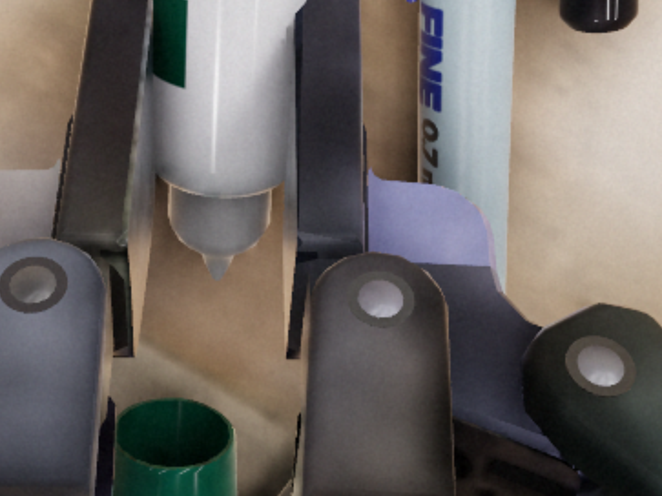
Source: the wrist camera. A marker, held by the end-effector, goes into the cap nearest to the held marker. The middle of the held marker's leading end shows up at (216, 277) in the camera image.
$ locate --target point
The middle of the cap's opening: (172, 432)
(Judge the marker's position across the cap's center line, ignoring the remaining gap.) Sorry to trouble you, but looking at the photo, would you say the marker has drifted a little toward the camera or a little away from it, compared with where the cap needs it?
away

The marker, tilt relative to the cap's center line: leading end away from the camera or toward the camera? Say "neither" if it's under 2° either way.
Away

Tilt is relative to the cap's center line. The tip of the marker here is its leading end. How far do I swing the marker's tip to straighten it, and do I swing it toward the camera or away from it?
5°, toward the camera

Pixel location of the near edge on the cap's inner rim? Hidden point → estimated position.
(169, 468)

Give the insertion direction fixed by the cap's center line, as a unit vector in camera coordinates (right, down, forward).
[-0.08, 0.94, 0.34]

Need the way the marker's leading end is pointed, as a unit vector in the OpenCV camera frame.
[-0.07, 0.90, 0.42]

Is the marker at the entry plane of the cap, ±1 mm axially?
No

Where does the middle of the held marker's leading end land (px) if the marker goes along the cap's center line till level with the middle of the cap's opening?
(206, 420)
